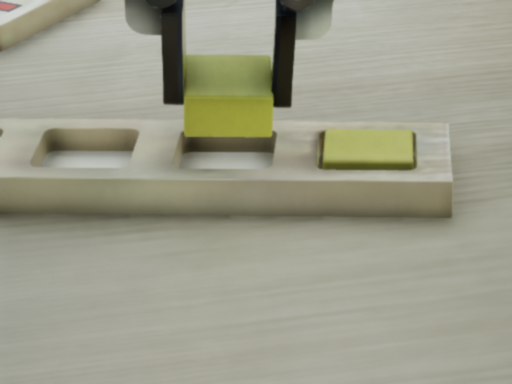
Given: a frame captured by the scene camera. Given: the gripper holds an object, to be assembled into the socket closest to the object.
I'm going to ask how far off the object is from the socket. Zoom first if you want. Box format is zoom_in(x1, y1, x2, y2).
zoom_in(110, 0, 340, 230)
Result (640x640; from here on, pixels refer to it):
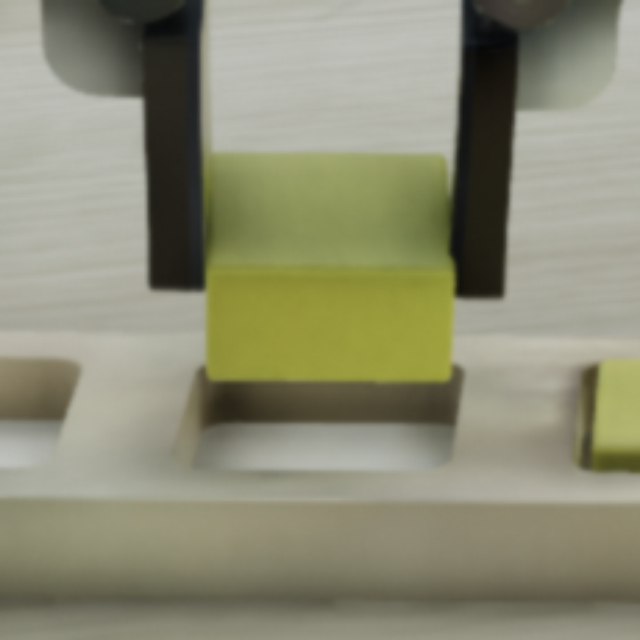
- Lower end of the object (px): [326, 321]
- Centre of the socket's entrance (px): [320, 413]
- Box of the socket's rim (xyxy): [167, 358, 467, 471]
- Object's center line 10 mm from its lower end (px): [328, 253]
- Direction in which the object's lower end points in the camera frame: [-0.03, 0.83, 0.55]
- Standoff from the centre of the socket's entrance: 13.7 mm
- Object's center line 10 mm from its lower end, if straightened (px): [324, 248]
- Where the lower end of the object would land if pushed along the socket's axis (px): [329, 420]

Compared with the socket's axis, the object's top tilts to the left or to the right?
Right

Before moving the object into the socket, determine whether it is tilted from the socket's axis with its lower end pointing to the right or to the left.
Left

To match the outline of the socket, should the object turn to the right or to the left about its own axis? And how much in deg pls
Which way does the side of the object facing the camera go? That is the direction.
6 deg left

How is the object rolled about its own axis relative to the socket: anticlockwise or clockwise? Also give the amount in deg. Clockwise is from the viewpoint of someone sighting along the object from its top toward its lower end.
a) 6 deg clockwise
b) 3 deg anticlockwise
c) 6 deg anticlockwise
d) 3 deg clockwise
c

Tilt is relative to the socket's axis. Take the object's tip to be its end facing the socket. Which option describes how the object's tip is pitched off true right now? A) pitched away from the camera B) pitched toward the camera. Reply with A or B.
A

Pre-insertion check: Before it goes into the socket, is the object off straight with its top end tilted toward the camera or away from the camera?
Its top end is tilted 9° toward the camera.
